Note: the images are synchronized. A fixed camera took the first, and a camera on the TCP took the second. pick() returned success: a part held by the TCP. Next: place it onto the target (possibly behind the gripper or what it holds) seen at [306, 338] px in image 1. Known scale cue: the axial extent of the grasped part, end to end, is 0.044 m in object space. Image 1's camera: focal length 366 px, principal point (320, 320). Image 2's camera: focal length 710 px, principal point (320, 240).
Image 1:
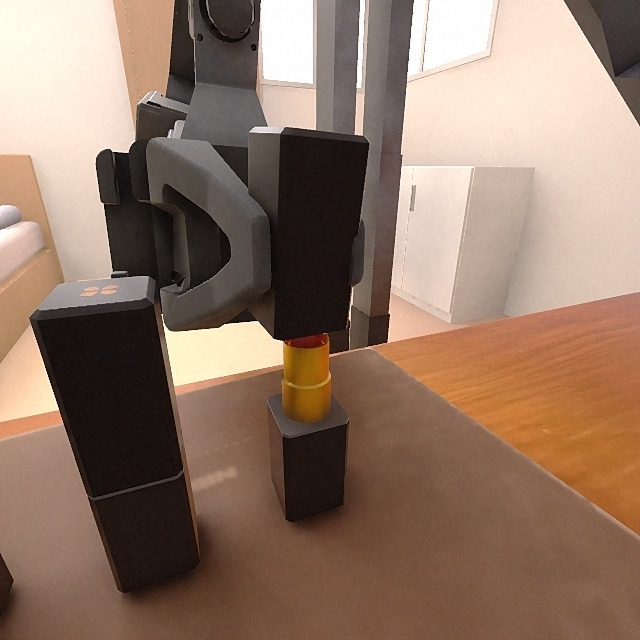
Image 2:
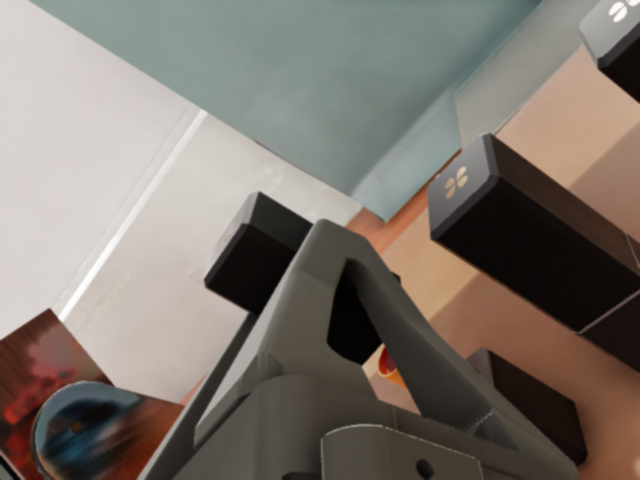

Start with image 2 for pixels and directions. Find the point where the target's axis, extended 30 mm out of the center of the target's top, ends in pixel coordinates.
(297, 297)

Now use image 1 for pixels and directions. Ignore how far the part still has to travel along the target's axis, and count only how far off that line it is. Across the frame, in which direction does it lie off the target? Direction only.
left

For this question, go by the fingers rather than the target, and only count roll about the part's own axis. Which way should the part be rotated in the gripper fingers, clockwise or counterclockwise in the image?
Clockwise

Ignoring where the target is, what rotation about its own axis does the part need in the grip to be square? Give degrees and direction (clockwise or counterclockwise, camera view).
8° clockwise

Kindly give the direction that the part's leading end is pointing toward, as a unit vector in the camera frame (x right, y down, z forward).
[-0.08, 0.90, 0.42]

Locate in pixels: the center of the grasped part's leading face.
(297, 317)

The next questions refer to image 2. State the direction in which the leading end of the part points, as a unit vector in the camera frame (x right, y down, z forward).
[0.83, 0.50, 0.23]

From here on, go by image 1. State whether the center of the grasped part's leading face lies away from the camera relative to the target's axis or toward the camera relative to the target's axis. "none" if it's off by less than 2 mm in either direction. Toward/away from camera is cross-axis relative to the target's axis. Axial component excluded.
Toward

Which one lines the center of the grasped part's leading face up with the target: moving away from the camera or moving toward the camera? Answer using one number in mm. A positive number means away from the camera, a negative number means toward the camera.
+3.8

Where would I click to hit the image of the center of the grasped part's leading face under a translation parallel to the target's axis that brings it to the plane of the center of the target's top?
(297, 344)

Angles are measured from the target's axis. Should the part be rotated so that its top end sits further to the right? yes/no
no

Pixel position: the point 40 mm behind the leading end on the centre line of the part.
(307, 151)

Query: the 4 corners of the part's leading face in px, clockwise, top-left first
(246, 307), (312, 298), (351, 328), (276, 342)

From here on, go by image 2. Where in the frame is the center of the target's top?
(393, 352)

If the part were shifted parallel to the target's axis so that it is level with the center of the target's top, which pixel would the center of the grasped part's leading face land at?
(401, 337)

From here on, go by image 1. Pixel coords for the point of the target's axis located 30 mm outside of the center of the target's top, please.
(305, 230)

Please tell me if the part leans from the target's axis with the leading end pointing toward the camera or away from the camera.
Away

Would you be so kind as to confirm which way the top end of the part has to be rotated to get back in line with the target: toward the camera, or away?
Away

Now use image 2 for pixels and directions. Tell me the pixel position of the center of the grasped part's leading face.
(377, 323)

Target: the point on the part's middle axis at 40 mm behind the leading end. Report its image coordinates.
(241, 243)
